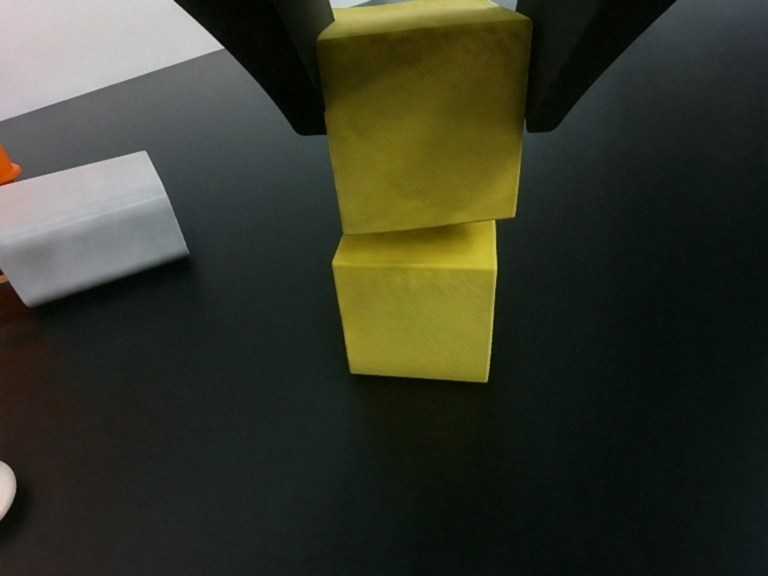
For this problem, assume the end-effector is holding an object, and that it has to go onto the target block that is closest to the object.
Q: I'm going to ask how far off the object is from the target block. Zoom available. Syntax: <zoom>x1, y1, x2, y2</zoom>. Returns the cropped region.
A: <zoom>200, 0, 560, 360</zoom>
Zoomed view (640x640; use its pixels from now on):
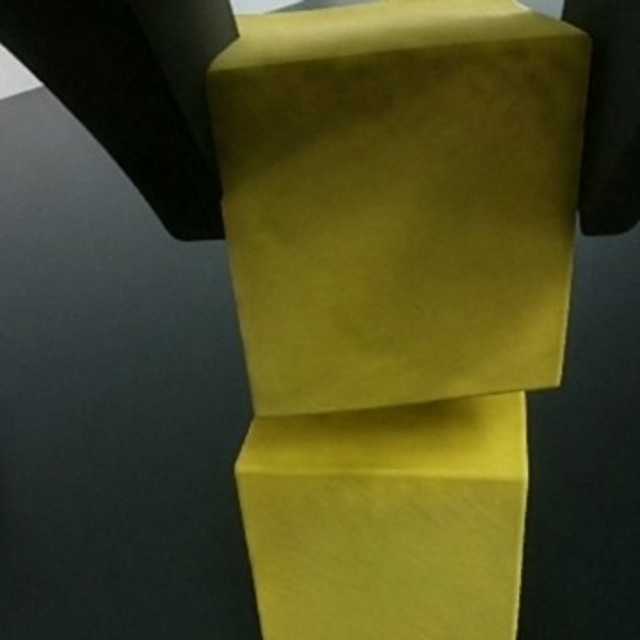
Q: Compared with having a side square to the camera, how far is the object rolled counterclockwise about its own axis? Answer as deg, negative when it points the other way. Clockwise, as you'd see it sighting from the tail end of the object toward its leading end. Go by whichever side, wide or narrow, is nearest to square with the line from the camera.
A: 7
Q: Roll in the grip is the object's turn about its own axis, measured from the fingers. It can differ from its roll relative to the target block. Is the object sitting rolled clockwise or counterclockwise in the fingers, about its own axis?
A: counterclockwise
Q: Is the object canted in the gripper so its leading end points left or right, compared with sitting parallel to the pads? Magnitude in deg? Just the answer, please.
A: 0°
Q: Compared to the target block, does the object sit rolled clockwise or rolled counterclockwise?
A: counterclockwise
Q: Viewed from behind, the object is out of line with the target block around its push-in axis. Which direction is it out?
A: Counterclockwise
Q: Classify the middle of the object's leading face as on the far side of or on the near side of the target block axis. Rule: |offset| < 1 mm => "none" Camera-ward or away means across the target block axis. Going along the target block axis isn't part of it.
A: none
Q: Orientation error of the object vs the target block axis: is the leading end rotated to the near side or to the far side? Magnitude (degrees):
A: 0°
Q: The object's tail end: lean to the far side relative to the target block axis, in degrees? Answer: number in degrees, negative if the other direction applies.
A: 0
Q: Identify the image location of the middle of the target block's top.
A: (389, 393)
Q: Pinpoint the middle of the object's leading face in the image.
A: (387, 337)
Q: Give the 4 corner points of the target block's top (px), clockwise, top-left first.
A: (285, 333), (523, 334), (527, 474), (228, 465)
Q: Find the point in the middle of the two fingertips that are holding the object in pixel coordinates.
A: (389, 137)
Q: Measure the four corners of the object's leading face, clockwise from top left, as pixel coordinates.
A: (248, 295), (491, 270), (565, 391), (253, 424)
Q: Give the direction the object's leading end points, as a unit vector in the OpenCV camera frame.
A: [0.07, 0.80, 0.60]
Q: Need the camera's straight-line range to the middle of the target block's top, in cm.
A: 11.5 cm
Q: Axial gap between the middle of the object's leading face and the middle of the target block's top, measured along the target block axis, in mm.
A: 8 mm
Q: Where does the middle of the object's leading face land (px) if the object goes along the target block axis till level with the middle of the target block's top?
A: (390, 395)
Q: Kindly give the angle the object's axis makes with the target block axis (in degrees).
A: 0
